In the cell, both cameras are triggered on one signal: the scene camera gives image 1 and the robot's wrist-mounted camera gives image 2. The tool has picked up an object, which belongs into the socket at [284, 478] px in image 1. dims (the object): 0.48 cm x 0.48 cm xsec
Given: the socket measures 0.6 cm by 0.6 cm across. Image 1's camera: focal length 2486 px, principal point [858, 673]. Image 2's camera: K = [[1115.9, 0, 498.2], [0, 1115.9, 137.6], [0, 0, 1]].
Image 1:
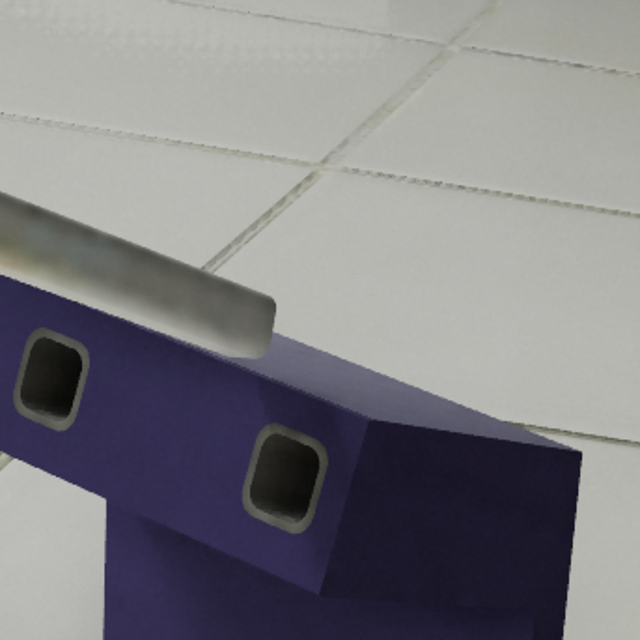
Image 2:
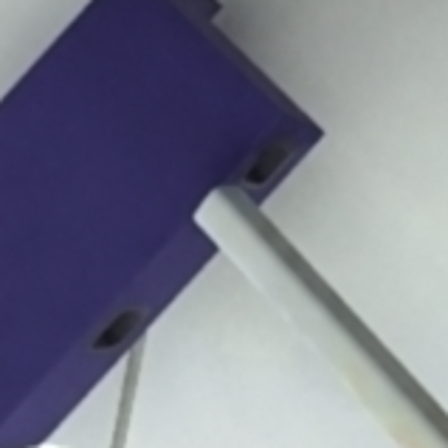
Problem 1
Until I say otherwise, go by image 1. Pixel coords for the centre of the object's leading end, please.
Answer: [248, 325]

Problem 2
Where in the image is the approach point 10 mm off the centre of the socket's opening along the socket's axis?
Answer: [188, 467]

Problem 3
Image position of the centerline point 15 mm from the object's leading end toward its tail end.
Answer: [104, 272]

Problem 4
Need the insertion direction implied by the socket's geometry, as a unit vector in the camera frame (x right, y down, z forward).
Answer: [0.48, 0.01, 0.88]

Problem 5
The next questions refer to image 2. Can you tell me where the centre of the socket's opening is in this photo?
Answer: [269, 164]

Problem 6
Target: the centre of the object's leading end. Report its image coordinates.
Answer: [218, 203]

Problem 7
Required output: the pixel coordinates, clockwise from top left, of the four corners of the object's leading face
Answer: [215, 185], [244, 186], [220, 220], [190, 221]

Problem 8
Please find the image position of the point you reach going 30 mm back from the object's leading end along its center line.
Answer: [405, 409]

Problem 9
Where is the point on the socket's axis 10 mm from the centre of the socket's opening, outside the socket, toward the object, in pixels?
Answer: [328, 223]

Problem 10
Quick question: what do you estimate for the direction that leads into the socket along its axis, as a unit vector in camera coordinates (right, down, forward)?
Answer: [-0.71, -0.66, 0.24]

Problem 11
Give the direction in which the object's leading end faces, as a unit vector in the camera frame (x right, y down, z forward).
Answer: [-0.69, -0.64, 0.35]

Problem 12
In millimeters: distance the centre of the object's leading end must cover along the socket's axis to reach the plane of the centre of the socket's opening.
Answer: 2.7 mm

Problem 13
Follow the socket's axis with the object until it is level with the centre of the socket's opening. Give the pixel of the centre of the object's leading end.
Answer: [201, 186]

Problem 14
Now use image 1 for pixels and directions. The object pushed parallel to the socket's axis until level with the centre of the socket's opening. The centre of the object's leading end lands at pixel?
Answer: [272, 330]

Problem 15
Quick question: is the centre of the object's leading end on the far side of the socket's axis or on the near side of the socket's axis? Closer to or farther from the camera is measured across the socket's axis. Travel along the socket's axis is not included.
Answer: far side

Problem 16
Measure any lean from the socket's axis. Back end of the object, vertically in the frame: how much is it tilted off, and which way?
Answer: 7°, up

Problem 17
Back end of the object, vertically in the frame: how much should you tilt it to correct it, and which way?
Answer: 7°, down

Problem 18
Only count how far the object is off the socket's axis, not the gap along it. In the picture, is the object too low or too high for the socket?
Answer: It's too high in the picture.

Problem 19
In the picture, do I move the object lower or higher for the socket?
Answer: Move it lower in the picture.

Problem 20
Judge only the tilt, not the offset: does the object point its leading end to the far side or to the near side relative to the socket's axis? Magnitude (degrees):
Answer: far side, 1 deg

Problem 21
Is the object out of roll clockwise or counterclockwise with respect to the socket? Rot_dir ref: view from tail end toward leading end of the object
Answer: counterclockwise
